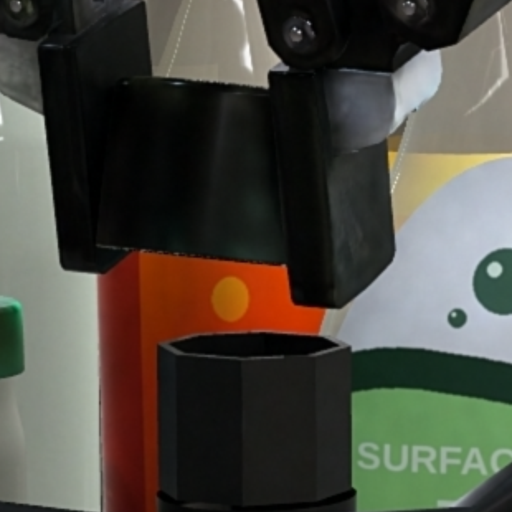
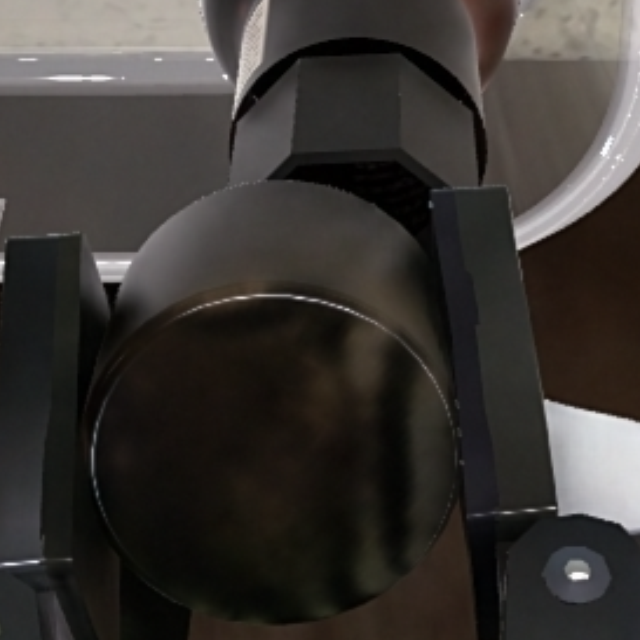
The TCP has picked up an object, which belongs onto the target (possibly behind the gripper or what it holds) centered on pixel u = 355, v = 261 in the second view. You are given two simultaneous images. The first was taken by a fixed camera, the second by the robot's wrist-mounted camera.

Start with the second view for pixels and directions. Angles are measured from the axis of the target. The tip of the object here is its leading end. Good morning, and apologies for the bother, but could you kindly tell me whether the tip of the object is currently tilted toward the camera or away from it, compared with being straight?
Away

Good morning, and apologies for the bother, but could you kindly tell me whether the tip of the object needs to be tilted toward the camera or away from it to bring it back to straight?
Toward

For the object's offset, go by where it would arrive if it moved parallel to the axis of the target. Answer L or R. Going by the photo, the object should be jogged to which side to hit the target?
R

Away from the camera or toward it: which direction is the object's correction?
Toward the camera.

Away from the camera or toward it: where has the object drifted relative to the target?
Away from it
